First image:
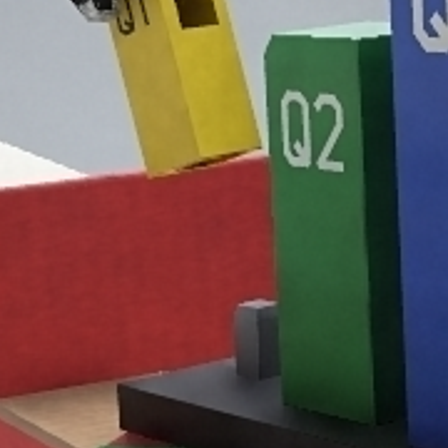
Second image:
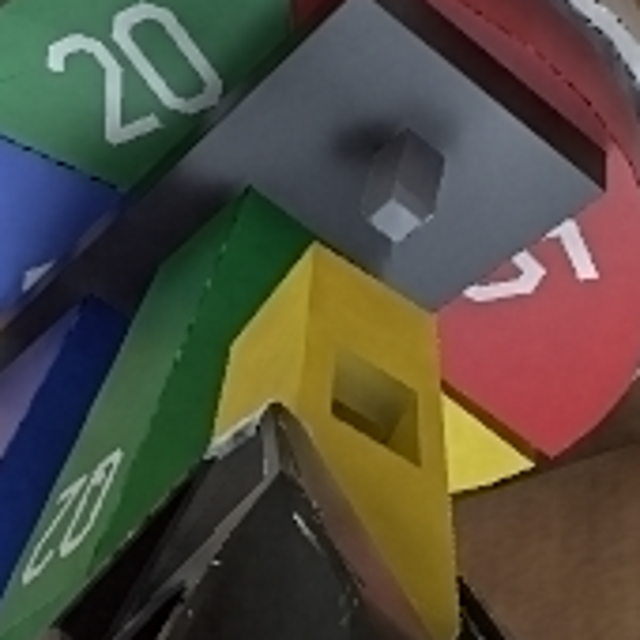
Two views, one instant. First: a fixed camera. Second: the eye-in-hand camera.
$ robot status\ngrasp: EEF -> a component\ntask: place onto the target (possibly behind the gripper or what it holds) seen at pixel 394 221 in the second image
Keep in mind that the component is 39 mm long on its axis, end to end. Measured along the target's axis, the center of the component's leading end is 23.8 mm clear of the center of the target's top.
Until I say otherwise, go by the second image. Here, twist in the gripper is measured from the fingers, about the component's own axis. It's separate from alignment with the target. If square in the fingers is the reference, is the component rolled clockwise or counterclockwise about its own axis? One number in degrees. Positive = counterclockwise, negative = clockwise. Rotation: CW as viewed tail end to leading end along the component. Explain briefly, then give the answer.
Across its leading end, its midline runs from (272, 292) to (393, 368)
Square in the fingers, that would run from (284, 281) to (380, 379)
So it's rolled about 14° counterclockwise
Answer: 14

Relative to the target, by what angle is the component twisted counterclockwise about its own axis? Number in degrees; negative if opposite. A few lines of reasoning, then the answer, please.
Across its leading end, its midline runs from (272, 292) to (393, 368)
Matched to the target, that would run from (276, 288) to (388, 372)
So it's rolled about 5° counterclockwise
Answer: 5

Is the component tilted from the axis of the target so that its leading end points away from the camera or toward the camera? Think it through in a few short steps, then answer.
Leading end at (333, 331)
10 mm back along its center line: (329, 397)
If it were straight, that would be at (309, 416)
The difference has a component of 19.6 px toward the camera
At about 7.47 px/mm, that's 19.6 / 7.47 = 2.6 mm
Its tail end leans asin(2.6 / 10) = 15° that way, so its leading end points away from the camera
Answer: Away

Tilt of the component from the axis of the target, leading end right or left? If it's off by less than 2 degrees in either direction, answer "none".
Left

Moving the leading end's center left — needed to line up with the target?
No

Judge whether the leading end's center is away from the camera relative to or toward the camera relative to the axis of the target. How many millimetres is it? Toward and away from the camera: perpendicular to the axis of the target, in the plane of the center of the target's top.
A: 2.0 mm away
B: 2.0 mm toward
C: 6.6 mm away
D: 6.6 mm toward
D
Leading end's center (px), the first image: (205, 163)
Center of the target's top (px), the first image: (258, 303)
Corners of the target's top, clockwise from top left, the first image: (234, 304), (261, 298), (283, 302), (255, 308)
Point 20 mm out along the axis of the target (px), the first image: (251, 183)
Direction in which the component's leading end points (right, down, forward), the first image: [0.25, 0.97, -0.01]
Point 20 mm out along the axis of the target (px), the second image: (361, 354)
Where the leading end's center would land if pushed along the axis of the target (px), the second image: (377, 171)
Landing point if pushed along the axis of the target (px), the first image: (214, 306)
